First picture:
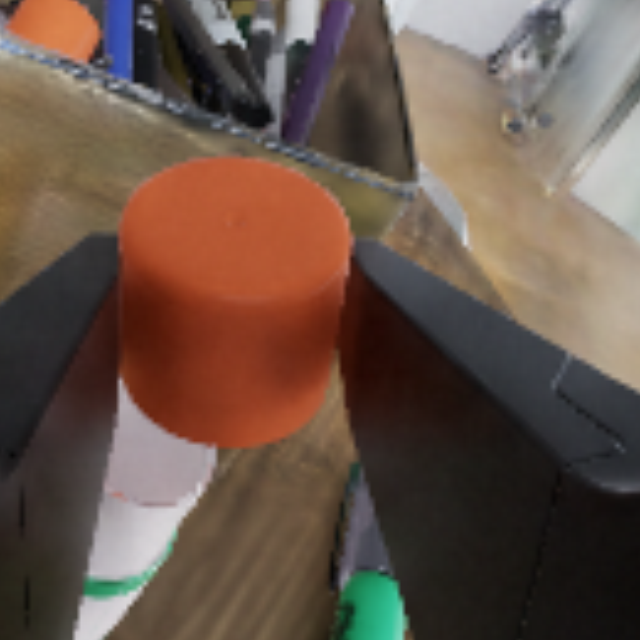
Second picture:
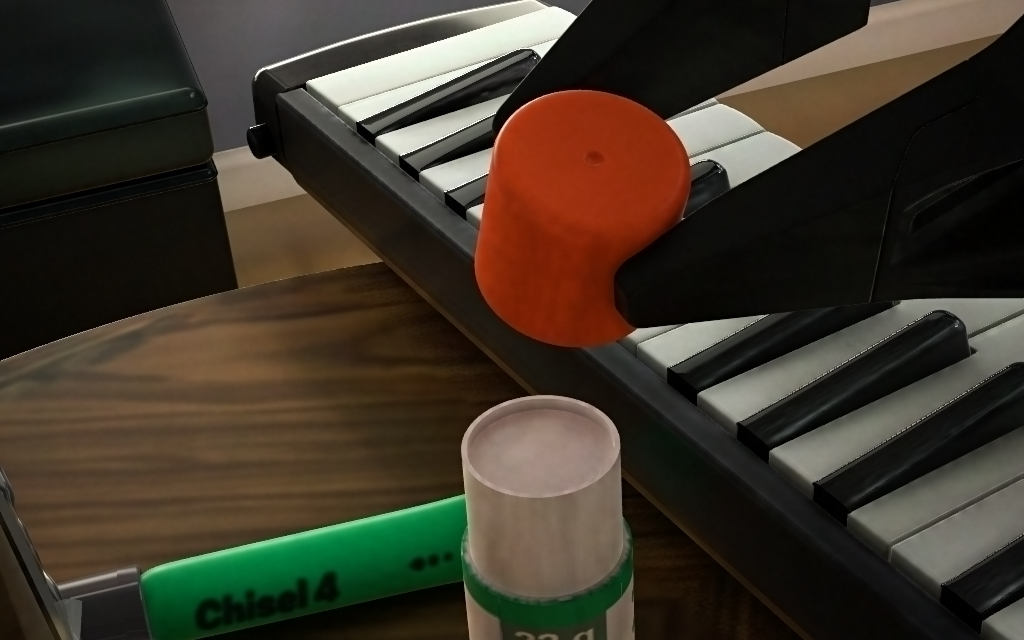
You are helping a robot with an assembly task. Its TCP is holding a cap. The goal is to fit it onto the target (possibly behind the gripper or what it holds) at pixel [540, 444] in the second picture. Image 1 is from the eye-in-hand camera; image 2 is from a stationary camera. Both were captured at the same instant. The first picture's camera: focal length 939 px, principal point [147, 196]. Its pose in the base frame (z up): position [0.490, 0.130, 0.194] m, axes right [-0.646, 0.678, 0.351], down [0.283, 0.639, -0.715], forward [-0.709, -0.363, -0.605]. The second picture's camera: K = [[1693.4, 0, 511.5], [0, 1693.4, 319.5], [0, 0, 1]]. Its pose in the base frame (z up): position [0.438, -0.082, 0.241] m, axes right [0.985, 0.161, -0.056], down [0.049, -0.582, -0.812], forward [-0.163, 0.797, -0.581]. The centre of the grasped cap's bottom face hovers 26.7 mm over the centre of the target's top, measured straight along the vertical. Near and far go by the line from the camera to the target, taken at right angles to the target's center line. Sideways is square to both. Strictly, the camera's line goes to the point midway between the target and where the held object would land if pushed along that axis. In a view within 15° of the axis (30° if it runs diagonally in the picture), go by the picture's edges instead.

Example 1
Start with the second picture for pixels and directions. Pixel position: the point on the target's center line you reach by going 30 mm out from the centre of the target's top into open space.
[530, 271]
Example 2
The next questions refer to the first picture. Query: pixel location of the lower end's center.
[223, 363]
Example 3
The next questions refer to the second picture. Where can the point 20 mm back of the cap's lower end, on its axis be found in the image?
[590, 174]
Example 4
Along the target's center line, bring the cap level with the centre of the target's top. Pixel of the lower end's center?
[575, 422]
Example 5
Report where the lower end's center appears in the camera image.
[568, 271]
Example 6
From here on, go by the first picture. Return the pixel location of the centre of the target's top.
[142, 436]
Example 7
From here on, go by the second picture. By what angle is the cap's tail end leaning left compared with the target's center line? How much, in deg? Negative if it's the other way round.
-9
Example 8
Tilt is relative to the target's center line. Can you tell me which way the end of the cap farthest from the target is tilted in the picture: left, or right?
Right
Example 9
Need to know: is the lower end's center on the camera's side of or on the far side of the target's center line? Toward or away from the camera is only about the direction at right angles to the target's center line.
far side
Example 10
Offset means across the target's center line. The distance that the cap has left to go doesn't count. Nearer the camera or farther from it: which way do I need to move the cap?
Nearer the camera.
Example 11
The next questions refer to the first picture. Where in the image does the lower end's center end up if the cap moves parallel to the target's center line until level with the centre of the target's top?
[148, 478]
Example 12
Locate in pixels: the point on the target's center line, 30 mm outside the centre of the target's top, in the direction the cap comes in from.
[224, 304]
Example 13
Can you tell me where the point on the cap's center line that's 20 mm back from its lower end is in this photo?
[233, 241]
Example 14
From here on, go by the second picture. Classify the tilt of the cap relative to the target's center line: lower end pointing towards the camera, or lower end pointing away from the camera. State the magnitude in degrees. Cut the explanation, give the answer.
away, 18°
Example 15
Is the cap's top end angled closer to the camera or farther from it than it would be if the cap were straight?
It's angled closer to the camera.
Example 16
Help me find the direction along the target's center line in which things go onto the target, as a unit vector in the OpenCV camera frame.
[0.06, 0.81, 0.58]
